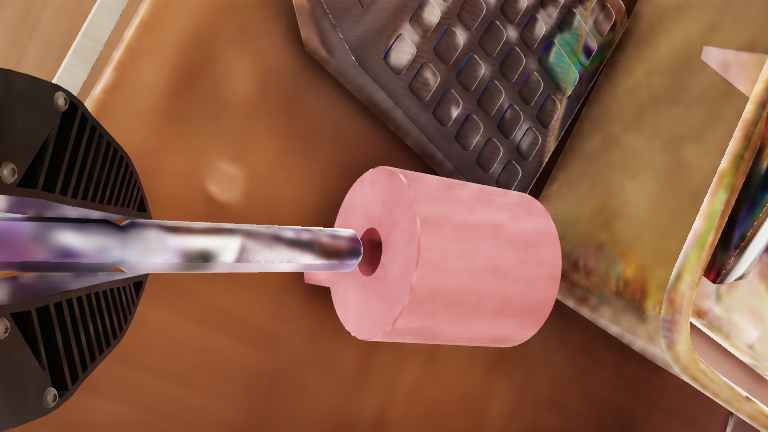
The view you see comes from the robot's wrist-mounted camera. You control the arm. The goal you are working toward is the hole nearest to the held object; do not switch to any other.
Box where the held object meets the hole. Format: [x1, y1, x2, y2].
[200, 160, 460, 420]
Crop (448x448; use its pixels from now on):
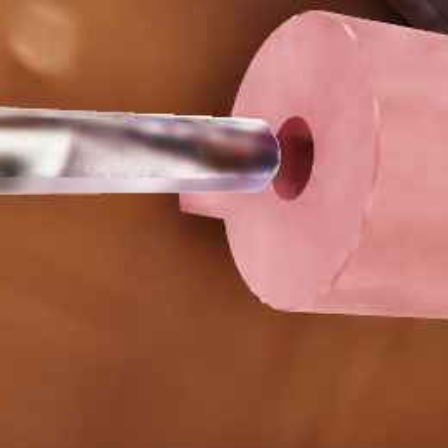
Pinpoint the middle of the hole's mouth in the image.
(291, 158)
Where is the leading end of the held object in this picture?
(269, 155)
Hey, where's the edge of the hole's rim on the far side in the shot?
(270, 156)
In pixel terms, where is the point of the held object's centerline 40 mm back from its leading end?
(56, 151)
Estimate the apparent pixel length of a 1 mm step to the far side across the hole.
2.7
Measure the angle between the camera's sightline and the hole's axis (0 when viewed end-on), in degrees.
59.7°
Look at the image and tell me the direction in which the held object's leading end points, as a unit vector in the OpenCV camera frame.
[0.84, 0.04, 0.53]
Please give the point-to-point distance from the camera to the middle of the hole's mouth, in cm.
23.4 cm
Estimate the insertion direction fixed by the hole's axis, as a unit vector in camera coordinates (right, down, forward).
[0.85, 0.13, 0.52]
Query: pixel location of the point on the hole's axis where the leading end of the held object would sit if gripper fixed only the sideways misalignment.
(258, 154)
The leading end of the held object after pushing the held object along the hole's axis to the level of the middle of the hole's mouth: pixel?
(302, 159)
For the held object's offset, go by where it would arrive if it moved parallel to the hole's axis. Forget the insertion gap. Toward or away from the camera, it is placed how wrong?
Too much toward the camera
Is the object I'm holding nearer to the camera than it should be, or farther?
It's nearer than it should be.
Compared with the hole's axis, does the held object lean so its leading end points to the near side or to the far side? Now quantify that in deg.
far side, 1.0°
